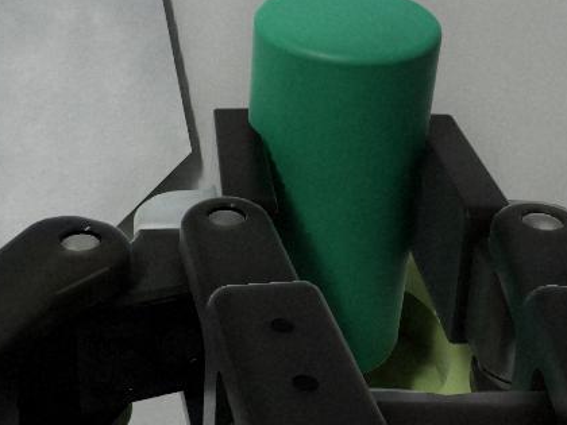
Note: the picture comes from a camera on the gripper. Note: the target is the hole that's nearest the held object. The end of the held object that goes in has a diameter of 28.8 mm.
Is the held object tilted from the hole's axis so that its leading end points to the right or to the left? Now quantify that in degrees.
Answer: 1 degree right

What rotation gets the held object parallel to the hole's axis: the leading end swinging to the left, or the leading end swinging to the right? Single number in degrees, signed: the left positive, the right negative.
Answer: 1

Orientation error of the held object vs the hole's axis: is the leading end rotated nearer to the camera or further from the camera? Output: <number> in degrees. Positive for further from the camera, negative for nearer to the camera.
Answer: -8

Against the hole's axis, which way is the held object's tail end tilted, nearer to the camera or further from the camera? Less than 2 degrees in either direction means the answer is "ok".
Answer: further
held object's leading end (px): (316, 327)
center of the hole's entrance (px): (357, 341)
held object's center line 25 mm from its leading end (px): (327, 213)
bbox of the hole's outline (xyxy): [266, 275, 450, 419]
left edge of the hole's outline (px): (266, 326)
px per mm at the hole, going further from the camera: 4.2
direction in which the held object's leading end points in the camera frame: [-0.01, 0.88, 0.47]
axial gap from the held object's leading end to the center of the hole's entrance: 1.9 mm
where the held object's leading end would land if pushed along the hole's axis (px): (315, 334)
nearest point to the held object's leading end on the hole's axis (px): (358, 334)
